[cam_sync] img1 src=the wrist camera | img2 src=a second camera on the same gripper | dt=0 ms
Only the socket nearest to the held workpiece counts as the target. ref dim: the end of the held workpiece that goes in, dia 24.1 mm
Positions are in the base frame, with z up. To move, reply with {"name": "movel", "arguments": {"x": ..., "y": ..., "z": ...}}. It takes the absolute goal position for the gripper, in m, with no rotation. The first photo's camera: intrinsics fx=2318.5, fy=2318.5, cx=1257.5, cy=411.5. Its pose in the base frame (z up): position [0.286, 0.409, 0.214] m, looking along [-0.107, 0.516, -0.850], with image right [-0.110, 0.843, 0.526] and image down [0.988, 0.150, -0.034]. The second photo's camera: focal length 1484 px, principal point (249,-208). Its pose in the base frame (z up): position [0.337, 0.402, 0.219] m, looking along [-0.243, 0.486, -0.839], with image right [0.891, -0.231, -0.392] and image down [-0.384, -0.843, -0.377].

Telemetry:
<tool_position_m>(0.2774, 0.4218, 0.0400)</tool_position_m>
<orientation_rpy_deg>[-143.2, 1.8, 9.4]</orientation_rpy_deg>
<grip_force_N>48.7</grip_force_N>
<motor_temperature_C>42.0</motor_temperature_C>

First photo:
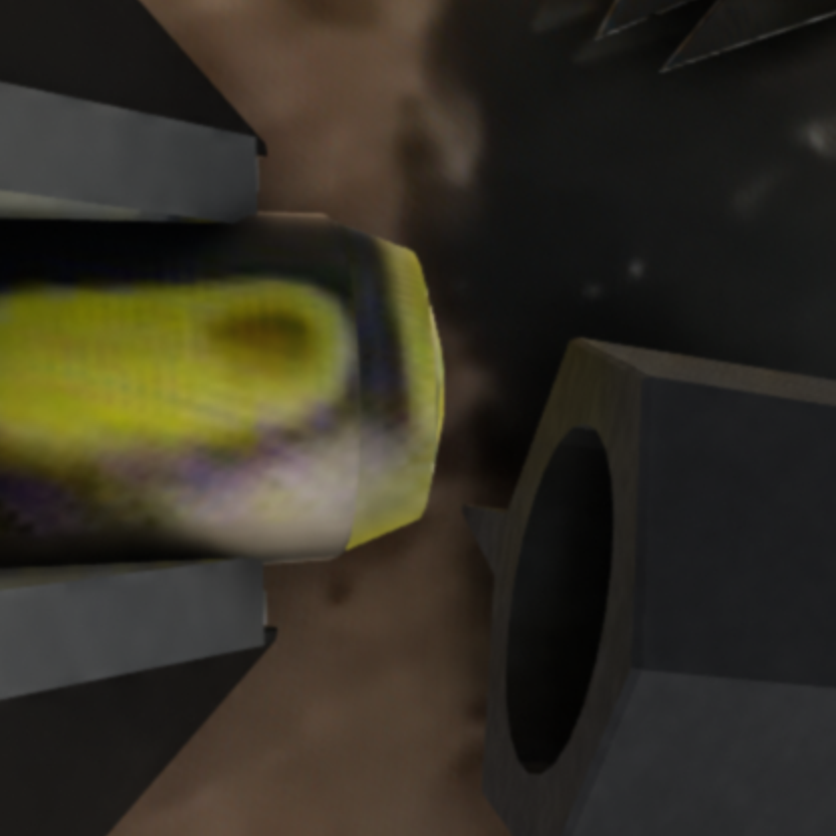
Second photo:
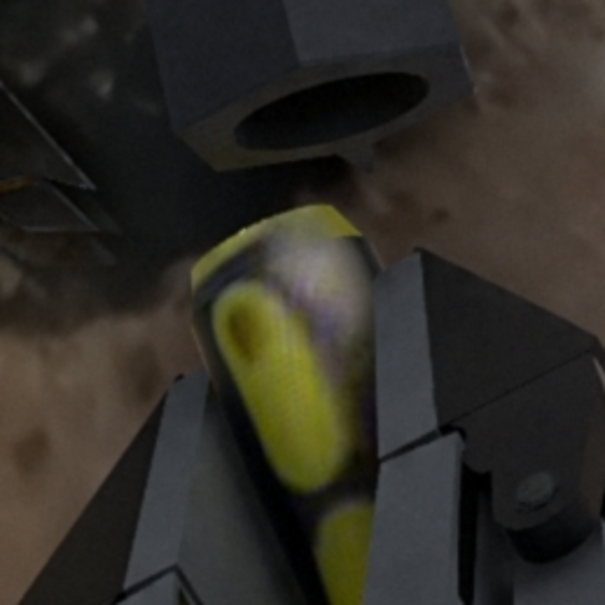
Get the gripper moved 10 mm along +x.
{"name": "movel", "arguments": {"x": 0.2874, "y": 0.4218, "z": 0.0400}}
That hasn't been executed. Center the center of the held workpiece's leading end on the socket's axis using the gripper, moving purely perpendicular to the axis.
{"name": "movel", "arguments": {"x": 0.2912, "y": 0.4218, "z": 0.0430}}
